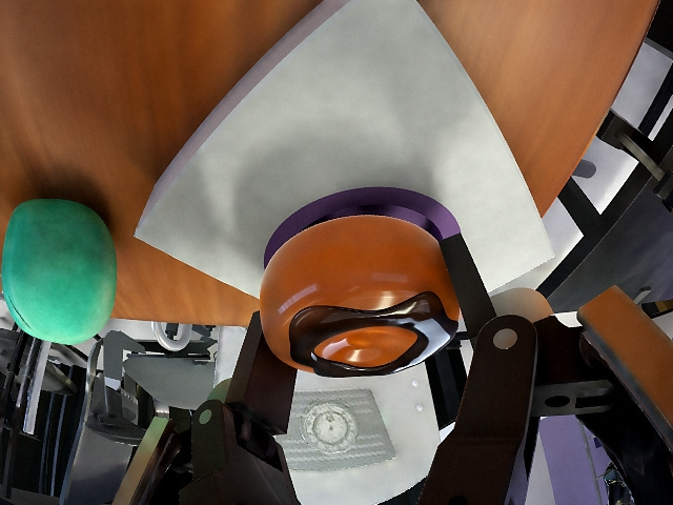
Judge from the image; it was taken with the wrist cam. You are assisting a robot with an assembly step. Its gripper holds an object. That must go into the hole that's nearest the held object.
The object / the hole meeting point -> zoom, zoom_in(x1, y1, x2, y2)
zoom_in(150, 70, 540, 460)
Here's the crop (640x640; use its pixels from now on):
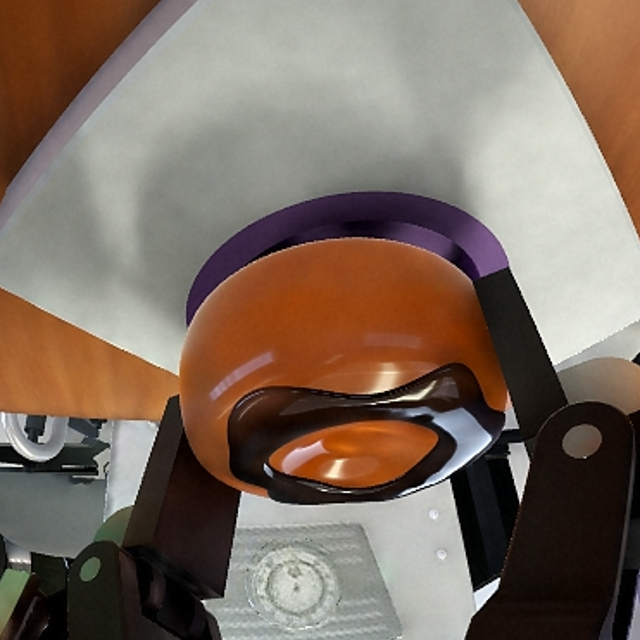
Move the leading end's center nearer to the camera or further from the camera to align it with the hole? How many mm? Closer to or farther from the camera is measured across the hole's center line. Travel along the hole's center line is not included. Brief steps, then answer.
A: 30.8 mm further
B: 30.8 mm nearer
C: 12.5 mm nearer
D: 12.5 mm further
Leading end at (336, 339), hole at (352, 320)
Gap along the axis ≈ 13.5 mm
Pushed straight in, it lands at (329, 288)
Its miss has a component of 35.2 px nearer to the camera
Scale that way ≈ 2.81 px/mm
Offset = 35.2 / 2.81 = 12.5 mm
So: D
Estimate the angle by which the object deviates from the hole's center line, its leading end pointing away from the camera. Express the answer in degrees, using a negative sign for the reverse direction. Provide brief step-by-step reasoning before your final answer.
Leading end at (336, 339)
20 mm back along its center line: (349, 429)
If it were straight, that would be at (349, 429)
The difference has a component of 0.5 px nearer to the camera
At about 2.43 px/mm, that's 0.5 / 2.43 = 0.2 mm
Its tail end leans asin(0.2 / 20) = 1° that way, so its leading end points further from the camera
So: 1
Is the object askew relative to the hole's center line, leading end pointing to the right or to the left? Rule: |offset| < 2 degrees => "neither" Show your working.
Leading end at (336, 339)
20 mm back along its center line: (349, 429)
If it were straight, that would be at (349, 429)
The difference has a component of 0.1 px to the left
At about 5.59 px/mm, that's 0.1 / 5.59 = 0.0 mm
Its tail end leans asin(0.0 / 20) = 0° that way
So: neither
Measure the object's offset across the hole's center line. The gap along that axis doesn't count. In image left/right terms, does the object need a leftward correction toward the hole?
No
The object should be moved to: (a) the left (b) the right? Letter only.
b
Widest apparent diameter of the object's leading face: 289 px
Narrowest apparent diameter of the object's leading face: 175 px
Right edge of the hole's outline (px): (481, 298)
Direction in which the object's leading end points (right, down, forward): [-0.08, -0.76, 0.65]
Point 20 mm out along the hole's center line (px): (365, 395)
